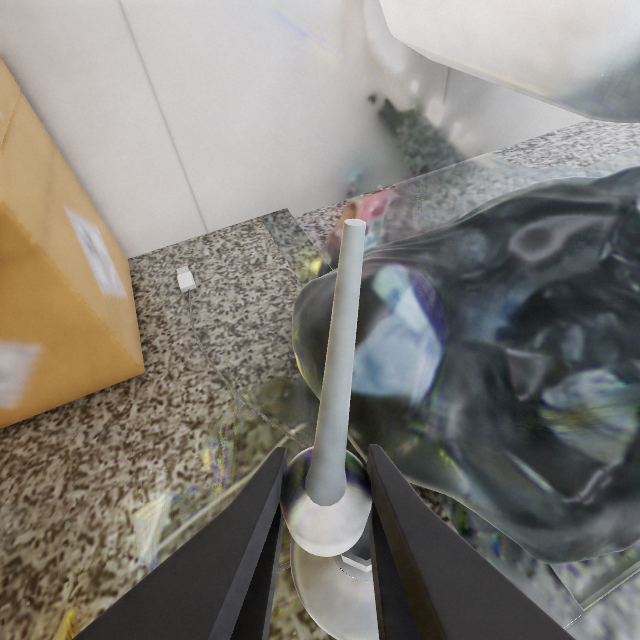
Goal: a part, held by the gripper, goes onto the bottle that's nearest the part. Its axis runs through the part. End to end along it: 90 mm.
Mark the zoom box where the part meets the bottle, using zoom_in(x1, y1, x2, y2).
zoom_in(250, 400, 460, 610)
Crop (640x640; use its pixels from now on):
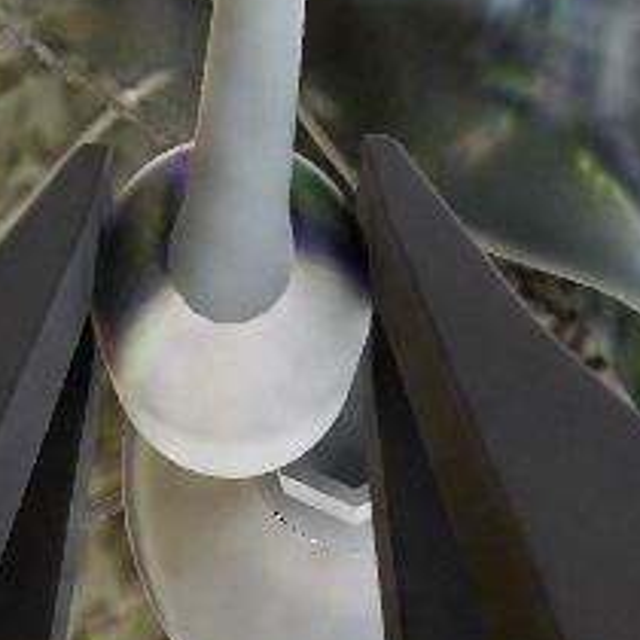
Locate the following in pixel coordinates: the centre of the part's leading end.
(231, 329)
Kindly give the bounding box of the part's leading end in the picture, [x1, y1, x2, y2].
[106, 202, 356, 477]
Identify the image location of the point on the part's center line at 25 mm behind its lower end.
(231, 250)
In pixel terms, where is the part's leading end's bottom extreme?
(233, 477)
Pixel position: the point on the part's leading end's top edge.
(230, 202)
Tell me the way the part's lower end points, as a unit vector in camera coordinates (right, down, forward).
[0.01, 0.66, 0.75]
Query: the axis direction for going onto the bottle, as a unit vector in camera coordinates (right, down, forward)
[0.08, 0.64, 0.76]
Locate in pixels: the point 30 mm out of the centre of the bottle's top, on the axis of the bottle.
(350, 309)
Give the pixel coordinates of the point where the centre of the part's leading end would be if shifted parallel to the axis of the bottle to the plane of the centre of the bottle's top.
(234, 341)
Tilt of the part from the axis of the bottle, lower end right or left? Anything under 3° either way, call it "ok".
left
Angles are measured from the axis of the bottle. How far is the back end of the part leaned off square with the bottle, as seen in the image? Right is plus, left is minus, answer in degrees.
4°
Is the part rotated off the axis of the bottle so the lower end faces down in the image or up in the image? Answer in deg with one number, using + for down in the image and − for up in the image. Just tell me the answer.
1
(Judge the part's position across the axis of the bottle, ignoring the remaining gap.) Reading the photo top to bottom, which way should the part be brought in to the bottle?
Toward the bottom
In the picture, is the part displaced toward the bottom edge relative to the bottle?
No
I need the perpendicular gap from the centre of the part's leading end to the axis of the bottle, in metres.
0.0121 m
